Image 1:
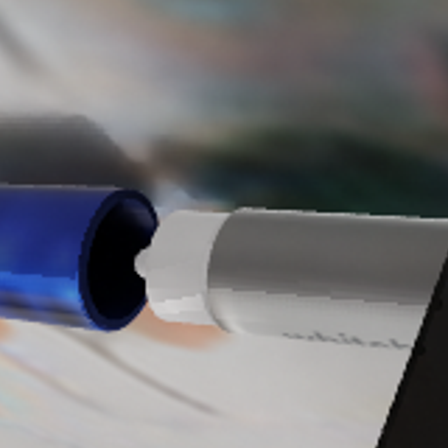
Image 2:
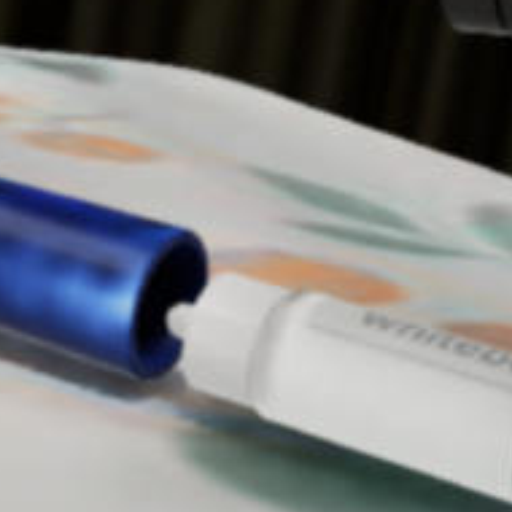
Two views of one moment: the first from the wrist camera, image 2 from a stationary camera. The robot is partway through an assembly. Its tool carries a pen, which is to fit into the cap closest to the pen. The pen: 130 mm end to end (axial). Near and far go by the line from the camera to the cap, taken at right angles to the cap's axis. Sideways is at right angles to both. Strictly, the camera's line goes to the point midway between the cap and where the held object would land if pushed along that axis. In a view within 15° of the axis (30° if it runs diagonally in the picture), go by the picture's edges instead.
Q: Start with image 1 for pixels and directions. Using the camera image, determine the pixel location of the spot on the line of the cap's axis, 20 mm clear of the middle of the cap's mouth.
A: (271, 270)
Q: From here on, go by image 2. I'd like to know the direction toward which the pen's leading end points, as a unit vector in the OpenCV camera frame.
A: [-0.84, -0.30, 0.45]
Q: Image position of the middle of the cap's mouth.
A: (170, 306)
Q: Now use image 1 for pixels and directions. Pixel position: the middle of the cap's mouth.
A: (123, 258)
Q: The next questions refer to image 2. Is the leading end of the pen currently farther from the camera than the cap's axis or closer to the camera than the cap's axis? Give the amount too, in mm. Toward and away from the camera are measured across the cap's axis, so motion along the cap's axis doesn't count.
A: Closer, 1 mm
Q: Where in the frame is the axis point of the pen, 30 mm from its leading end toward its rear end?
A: (431, 401)
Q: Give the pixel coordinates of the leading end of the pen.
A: (169, 315)
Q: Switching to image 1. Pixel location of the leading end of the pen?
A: (137, 262)
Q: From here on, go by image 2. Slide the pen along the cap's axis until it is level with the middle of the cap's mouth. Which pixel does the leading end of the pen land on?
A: (161, 313)
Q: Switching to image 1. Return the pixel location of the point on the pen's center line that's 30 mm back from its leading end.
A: (366, 279)
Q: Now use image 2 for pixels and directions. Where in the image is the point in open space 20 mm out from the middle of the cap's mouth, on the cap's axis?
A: (341, 360)
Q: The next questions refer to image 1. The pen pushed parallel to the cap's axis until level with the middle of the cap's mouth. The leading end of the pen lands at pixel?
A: (131, 261)
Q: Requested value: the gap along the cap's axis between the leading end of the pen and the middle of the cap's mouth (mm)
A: 1 mm
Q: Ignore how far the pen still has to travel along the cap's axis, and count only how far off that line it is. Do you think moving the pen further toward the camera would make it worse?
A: No
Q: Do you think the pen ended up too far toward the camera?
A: No
